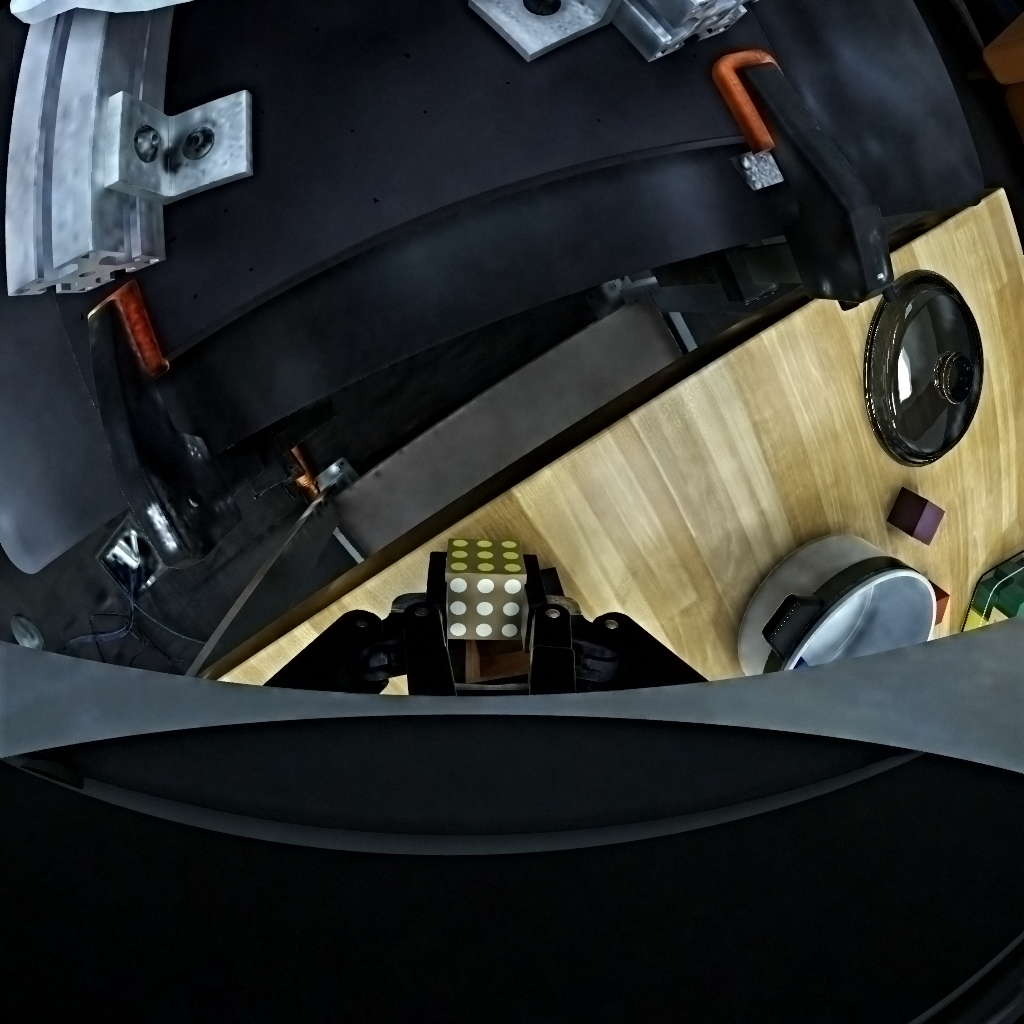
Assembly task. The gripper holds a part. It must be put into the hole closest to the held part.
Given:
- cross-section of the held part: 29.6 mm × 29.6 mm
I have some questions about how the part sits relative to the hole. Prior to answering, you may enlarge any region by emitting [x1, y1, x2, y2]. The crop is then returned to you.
[360, 480, 620, 740]
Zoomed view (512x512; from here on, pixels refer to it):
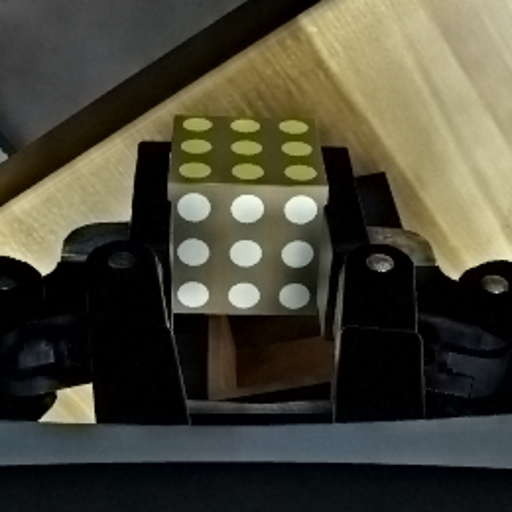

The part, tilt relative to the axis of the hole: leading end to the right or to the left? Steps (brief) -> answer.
Leading end at x=241, y=274
20 mm back along its center line: x=244, y=190
If it were straight, that would be at x=222, y=192
The difference has a component of 22.4 px to the right
At about 5.04 px/mm, that's 22.4 / 5.04 = 4.4 mm
Its tail end leans asin(4.4 / 20) = 13° that way, so its leading end points to the left
=> left

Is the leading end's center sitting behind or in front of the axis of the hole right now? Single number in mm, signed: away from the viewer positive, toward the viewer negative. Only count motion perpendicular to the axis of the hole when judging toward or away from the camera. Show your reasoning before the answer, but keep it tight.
Leading end at x=241, y=274, hole at x=301, y=323
Gap along the axis ≈ 10.5 mm
Pushed straight in, it lands at x=251, y=313
Its miss has a component of 20.8 px away from the viewer
Scale that way ≈ 2.82 px/mm
Offset = 20.8 / 2.82 = 7.4 mm
=> 7.4
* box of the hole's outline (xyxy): [219, 262, 396, 391]
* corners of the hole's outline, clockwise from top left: x=219, y=290, x=372, y=262, x=396, y=360, x=220, y=391
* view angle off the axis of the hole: 53°
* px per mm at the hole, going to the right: 4.8
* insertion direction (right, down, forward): [0.16, 0.91, 0.38]
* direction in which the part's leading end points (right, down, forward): [-0.06, 0.93, 0.37]
